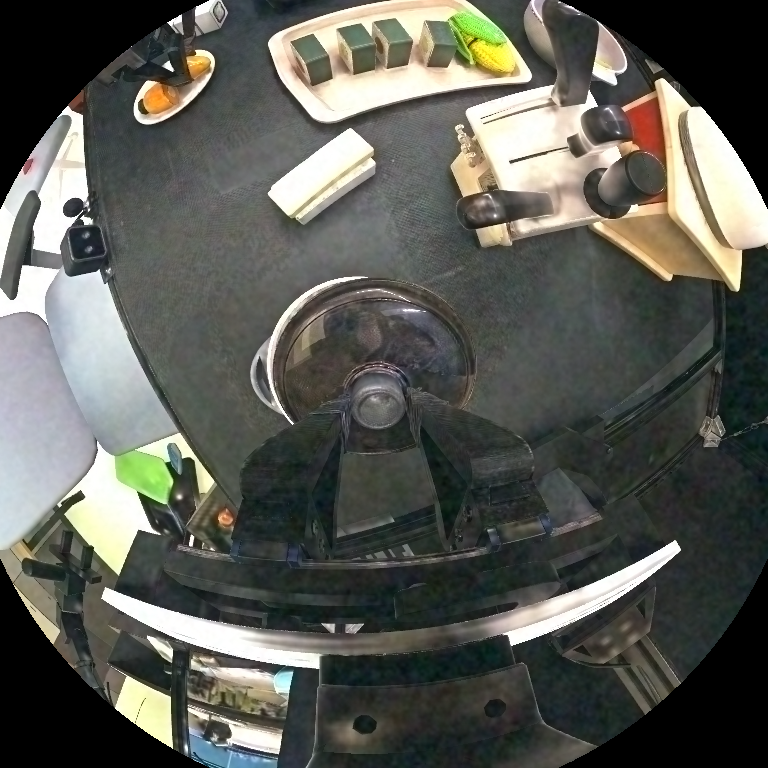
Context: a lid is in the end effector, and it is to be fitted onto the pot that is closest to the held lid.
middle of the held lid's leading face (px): (375, 377)
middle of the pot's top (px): (357, 373)
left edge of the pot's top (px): (266, 371)
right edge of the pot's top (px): (450, 375)
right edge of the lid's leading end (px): (471, 378)
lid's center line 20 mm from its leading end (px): (378, 398)
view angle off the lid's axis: 32°
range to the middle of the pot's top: 17.9 cm
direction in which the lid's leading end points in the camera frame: [-0.08, -0.55, 0.83]
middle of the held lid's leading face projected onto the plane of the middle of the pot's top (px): (375, 370)
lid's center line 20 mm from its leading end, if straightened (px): (376, 390)
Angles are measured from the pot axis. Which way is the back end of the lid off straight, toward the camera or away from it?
Away from the camera, by 14°.
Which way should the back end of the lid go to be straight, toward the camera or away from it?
Toward the camera, by 14°.
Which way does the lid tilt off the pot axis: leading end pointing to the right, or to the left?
left
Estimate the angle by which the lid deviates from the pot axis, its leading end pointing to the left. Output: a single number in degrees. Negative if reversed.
+3
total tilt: 14°
